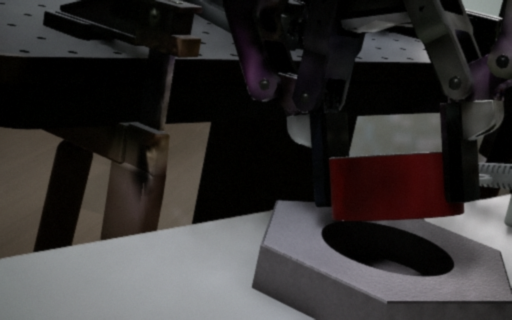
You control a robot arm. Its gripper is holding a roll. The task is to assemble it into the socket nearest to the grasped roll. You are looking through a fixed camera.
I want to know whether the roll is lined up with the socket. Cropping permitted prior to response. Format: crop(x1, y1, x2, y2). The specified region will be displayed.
crop(270, 80, 510, 320)
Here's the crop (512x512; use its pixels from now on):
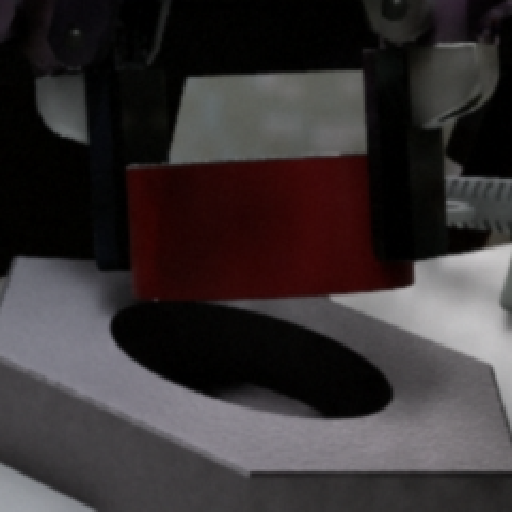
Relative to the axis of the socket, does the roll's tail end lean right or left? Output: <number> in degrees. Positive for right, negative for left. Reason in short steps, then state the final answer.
Lower end at (273, 291)
20 mm back along its center line: (266, 183)
If it were straight, that would be at (298, 190)
The difference has a component of 32.3 px left
At about 5.48 px/mm, that's 32.3 / 5.48 = 5.9 mm
Its tail end leans asin(5.9 / 20) = 17° that way, so its lower end points right
Answer: -17
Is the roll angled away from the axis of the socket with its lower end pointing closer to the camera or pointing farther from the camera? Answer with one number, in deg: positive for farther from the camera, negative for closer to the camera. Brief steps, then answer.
If it were straight, the roll would be seen about 72° from end-on
It's seen about 87° from end-on
Its tail end leans 87 - 72 = 15° farther from the camera, so its lower end points closer to the camera
Answer: -15
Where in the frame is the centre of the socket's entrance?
(251, 356)
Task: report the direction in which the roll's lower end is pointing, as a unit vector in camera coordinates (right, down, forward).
[0.06, 1.00, -0.01]
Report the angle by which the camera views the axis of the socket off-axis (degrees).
71
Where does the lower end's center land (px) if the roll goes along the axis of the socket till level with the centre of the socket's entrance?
(256, 357)
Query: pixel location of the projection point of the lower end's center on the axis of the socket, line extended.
(267, 290)
